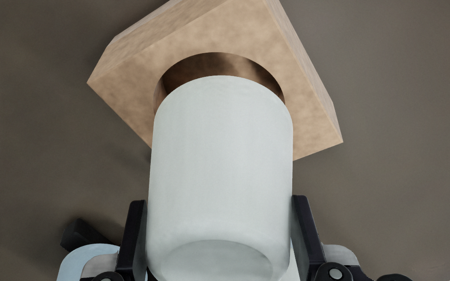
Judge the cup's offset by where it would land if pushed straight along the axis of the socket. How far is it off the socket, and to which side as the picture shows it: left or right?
3.7 mm to the right
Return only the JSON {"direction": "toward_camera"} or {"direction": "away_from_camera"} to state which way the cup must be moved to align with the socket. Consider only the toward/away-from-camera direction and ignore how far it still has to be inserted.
{"direction": "away_from_camera"}
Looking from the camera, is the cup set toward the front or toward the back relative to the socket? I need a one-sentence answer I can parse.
It is set toward the front.
